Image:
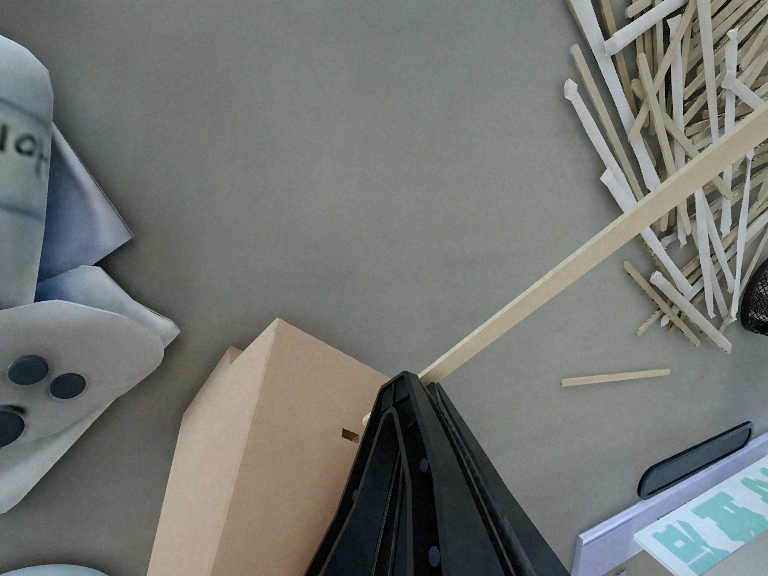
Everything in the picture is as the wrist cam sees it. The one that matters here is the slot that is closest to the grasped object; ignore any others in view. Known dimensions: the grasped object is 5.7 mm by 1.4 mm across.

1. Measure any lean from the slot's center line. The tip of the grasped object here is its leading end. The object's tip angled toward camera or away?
away
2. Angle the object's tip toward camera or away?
toward
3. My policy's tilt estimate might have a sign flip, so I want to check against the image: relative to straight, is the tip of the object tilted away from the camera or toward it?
The tip is tilted away from the camera.
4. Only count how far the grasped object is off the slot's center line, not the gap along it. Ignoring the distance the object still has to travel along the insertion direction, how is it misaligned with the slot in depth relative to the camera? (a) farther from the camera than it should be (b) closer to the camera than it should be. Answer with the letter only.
b
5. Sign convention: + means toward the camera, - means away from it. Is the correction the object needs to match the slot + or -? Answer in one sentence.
The correction is -.
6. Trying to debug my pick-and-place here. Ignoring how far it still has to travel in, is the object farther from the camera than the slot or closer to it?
Closer
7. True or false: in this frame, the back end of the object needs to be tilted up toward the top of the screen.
False
